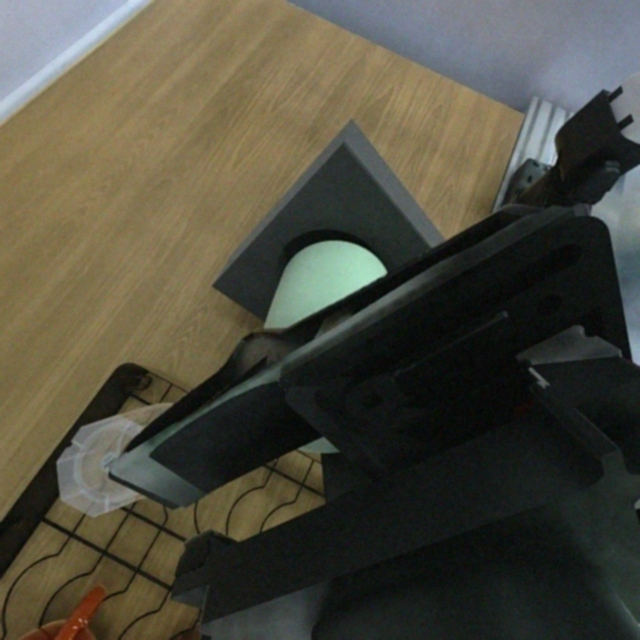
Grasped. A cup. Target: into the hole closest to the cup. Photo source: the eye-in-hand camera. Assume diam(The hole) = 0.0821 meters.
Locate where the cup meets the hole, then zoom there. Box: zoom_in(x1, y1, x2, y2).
zoom_in(230, 140, 440, 350)
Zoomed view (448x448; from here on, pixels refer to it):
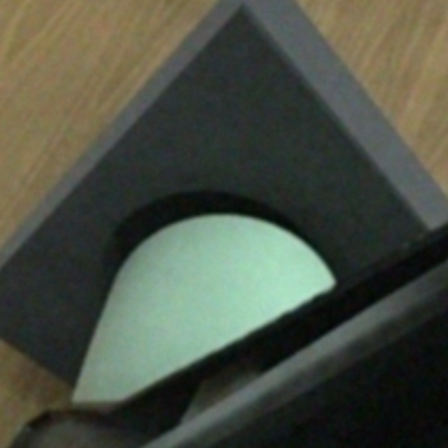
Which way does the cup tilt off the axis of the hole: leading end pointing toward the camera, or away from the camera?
away
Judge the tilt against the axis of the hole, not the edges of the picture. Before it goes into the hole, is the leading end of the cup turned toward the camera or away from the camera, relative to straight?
away
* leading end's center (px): (222, 326)
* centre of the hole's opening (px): (209, 295)
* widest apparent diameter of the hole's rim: 230 px
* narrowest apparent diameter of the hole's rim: 182 px
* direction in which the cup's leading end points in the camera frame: [0.14, -0.61, 0.78]
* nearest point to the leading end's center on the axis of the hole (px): (204, 324)
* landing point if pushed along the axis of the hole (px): (227, 298)
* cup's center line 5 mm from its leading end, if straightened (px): (221, 336)
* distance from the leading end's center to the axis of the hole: 6.5 mm
